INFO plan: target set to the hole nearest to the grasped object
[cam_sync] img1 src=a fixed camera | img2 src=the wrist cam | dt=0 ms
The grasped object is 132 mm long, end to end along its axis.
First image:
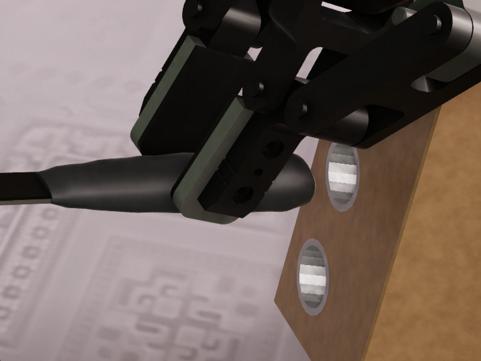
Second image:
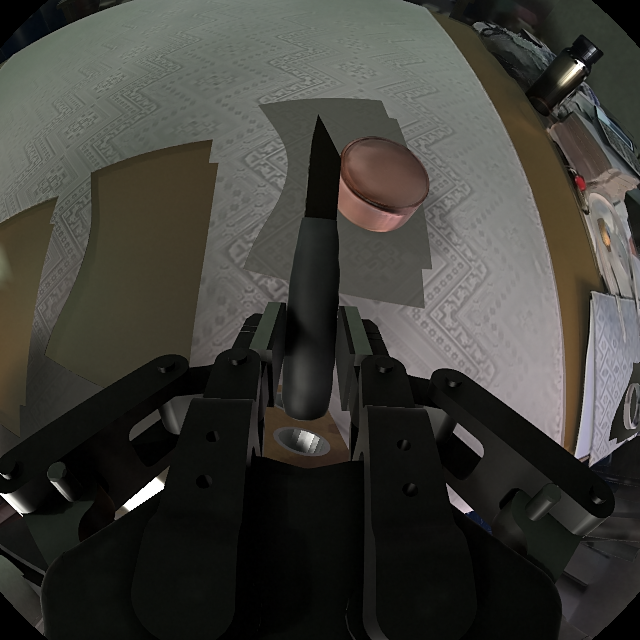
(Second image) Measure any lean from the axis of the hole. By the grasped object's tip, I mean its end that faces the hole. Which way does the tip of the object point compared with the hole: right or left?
Right
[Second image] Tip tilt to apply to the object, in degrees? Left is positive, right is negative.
+13°
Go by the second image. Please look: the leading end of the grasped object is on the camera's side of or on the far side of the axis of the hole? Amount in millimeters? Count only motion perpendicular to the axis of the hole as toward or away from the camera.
1.7 mm to the far side
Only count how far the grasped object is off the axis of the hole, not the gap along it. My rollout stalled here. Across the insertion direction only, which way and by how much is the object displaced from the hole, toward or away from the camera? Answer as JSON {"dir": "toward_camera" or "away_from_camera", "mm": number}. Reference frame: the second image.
{"dir": "away_from_camera", "mm": 1.7}
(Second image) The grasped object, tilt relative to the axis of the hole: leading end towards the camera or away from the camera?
away
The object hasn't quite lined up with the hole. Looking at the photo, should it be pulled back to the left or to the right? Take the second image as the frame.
It should be pulled back to the right.
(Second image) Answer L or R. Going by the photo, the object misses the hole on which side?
L
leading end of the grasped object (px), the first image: (306, 179)
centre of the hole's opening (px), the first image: (342, 172)
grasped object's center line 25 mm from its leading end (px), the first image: (233, 180)
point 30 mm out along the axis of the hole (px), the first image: (248, 161)
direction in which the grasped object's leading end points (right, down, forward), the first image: [0.86, -0.02, 0.51]
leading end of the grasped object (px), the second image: (304, 417)
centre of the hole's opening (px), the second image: (302, 440)
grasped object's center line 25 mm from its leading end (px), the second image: (308, 367)
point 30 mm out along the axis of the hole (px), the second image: (322, 386)
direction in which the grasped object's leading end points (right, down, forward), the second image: [-0.10, 0.97, 0.21]
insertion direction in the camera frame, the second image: [-0.31, 0.93, 0.18]
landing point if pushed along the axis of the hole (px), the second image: (297, 436)
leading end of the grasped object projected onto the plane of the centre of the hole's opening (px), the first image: (342, 183)
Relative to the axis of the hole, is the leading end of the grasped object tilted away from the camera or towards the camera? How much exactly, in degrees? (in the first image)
11 deg away
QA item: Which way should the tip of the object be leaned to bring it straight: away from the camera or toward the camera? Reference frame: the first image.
The tip should be leaned 11° toward the camera.
